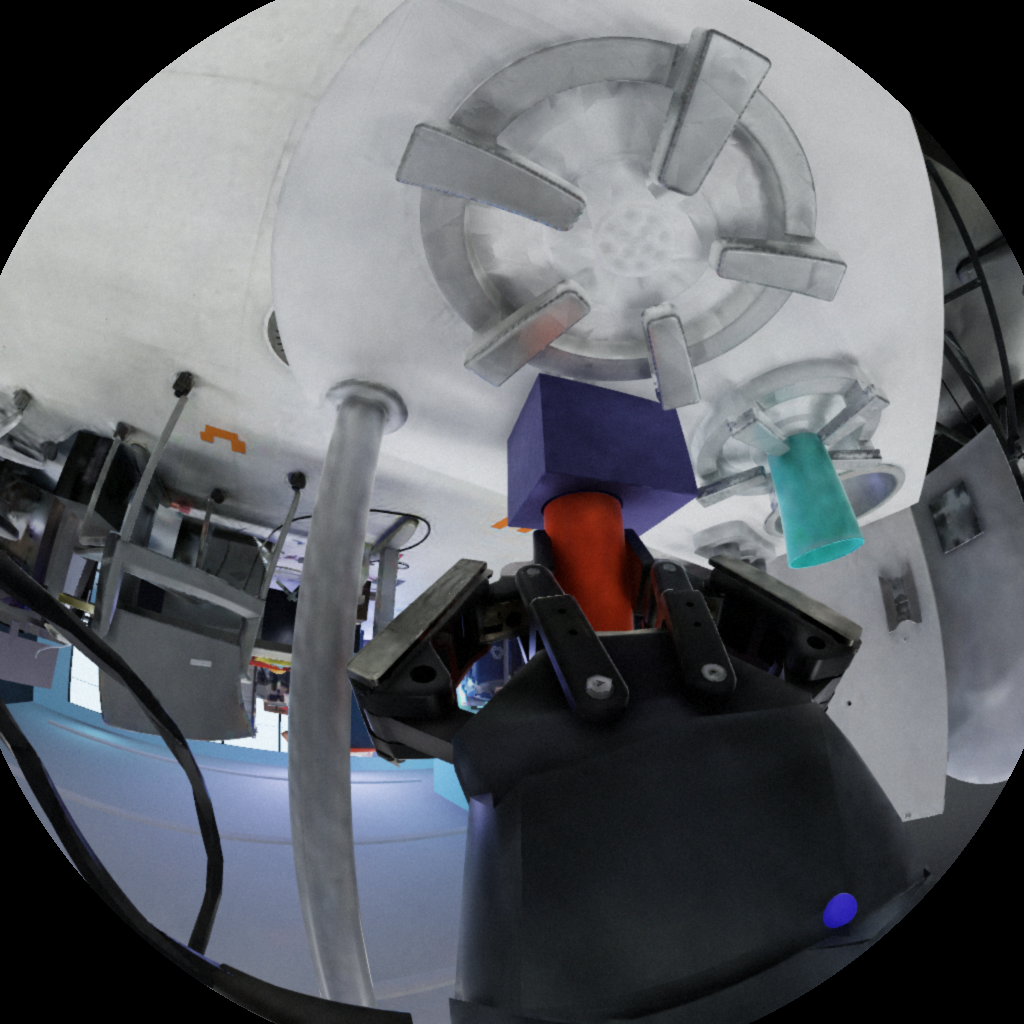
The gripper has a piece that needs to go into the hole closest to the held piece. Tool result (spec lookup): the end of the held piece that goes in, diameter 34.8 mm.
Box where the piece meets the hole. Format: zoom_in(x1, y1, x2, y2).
zoom_in(460, 440, 710, 690)
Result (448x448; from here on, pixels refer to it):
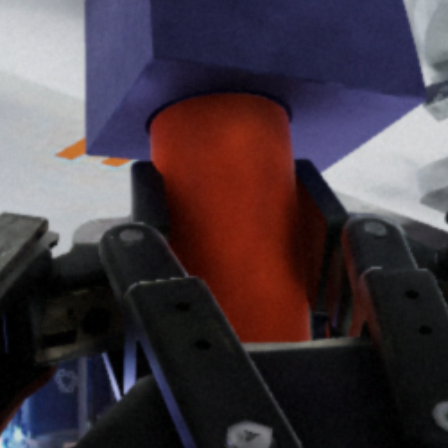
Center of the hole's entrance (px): (219, 123)
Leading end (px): (219, 122)
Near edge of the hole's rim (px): (216, 89)
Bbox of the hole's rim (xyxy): [145, 88, 292, 152]
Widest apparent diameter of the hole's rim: 148 px
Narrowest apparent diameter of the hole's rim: 63 px
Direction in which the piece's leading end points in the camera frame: [0.00, -0.91, 0.41]
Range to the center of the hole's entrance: 17.7 cm
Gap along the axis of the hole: 0.9 mm
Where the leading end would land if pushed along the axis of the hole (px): (218, 119)
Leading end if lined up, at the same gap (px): (219, 126)
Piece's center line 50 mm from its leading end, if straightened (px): (234, 323)
